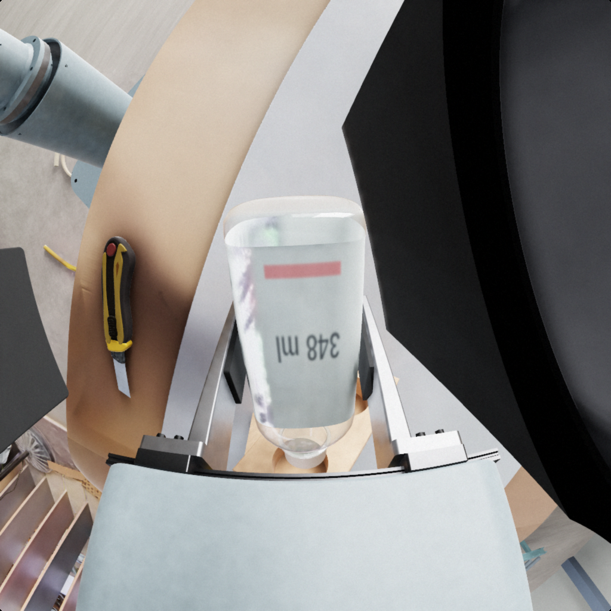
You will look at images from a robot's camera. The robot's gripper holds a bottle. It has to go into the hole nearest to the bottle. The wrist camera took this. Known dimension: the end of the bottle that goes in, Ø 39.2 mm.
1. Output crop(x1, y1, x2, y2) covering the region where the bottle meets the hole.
crop(150, 290, 390, 530)
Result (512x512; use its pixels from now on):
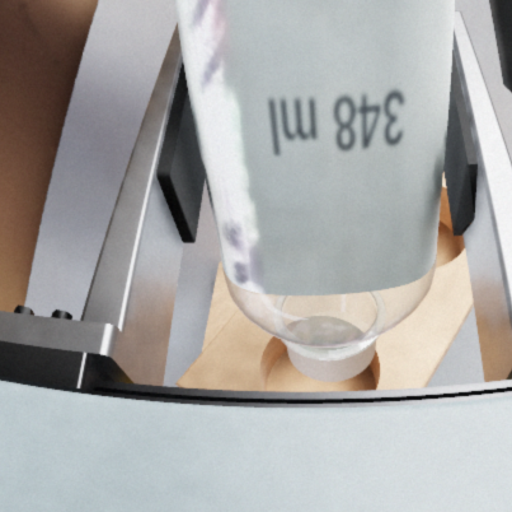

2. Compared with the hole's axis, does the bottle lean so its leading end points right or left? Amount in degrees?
1° right

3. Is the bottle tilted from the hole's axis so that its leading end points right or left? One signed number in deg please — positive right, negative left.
1

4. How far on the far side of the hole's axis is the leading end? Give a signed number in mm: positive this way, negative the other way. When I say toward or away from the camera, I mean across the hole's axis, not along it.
7.6

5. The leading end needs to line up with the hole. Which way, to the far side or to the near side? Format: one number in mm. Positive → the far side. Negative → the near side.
-7.6

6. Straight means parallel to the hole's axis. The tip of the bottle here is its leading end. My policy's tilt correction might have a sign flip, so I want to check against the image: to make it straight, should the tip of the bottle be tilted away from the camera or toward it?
The tip should be tilted away from the camera.
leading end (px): (331, 345)
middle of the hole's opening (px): (319, 369)
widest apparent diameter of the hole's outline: 120 px
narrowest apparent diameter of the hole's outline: 109 px
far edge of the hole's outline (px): (317, 315)
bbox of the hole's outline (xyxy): [260, 315, 380, 425]
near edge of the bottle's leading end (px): (333, 381)
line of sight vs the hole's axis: 18°
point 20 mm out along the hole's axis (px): (318, 352)
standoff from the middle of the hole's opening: 5.7 mm
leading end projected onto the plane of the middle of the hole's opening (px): (331, 350)
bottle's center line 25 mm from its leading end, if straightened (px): (331, 320)
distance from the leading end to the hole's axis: 9.0 mm
